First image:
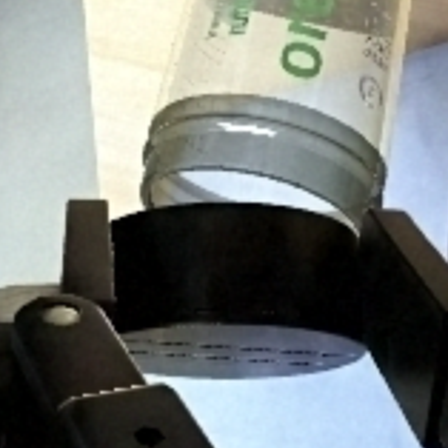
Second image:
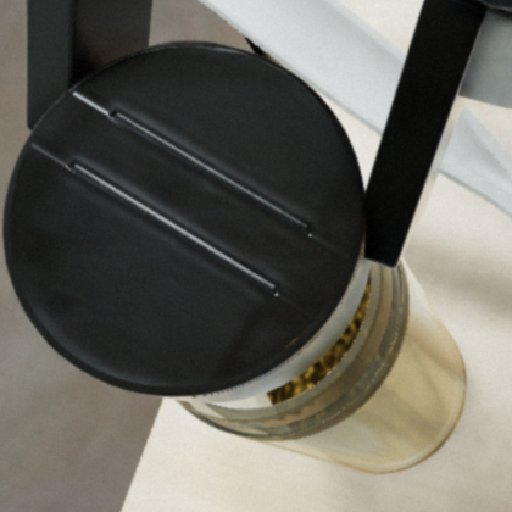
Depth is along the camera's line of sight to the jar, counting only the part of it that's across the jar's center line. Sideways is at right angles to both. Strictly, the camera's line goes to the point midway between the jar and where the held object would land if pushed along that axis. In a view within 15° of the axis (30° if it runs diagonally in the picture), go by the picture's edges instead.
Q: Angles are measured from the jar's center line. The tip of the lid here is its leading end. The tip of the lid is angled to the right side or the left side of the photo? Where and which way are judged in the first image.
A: It is angled to the left side.
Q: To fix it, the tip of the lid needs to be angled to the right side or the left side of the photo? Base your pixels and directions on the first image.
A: It needs to be angled to the right side.
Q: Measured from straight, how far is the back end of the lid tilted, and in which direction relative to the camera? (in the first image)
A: 4°, away from the camera
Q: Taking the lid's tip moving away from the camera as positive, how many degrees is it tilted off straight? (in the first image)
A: -4°
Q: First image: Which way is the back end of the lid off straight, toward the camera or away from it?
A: Away from the camera, by 4°.
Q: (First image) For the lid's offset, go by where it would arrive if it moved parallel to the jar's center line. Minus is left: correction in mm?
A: 4.4 mm
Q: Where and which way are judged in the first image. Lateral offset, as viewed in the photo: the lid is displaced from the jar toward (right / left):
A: Left
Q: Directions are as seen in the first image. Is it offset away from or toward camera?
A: Toward
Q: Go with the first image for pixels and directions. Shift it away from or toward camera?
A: Away
